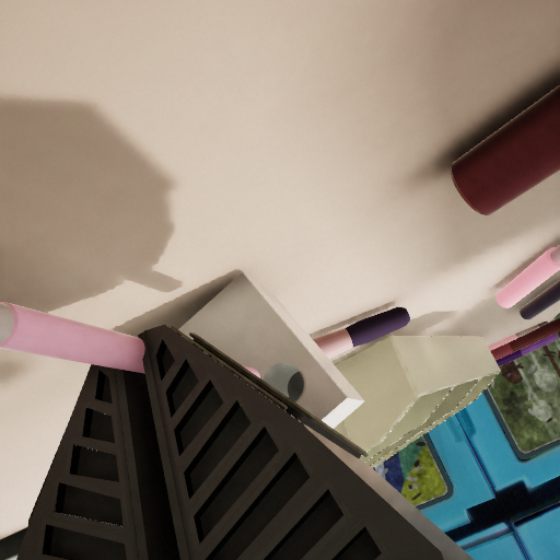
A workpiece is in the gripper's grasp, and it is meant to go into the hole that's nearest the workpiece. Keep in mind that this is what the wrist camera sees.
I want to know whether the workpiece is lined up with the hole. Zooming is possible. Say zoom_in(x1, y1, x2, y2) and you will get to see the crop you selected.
zoom_in(170, 300, 340, 470)
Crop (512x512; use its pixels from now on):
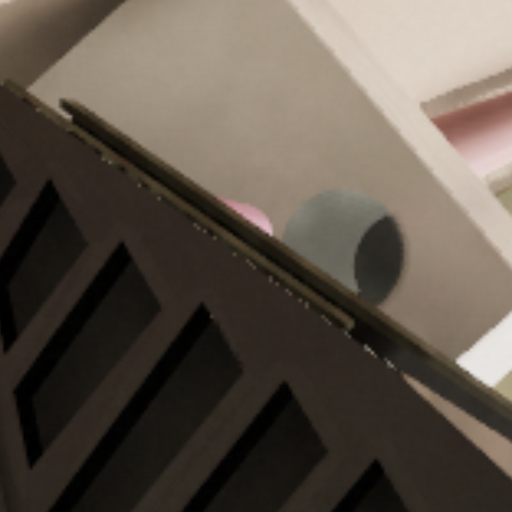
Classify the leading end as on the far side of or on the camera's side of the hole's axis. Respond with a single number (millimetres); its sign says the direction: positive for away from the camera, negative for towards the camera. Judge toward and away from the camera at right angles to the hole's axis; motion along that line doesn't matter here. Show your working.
Leading end at x=245, y=240, hole at x=341, y=253
Gap along the axis ≈ 5.9 mm
Pushed straight in, it lands at x=271, y=245
Its miss has a component of 70.4 px away from the camera
Scale that way ≈ 14.67 px/mm
Offset = 70.4 / 14.67 = 4.8 mm
Final answer: +4.8
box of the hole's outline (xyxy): [279, 188, 404, 318]
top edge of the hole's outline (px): x=353, y=189
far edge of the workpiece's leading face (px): x=213, y=234
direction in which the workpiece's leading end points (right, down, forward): [0.34, 0.24, 0.91]
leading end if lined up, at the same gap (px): x=318, y=248
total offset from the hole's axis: 4.8 mm
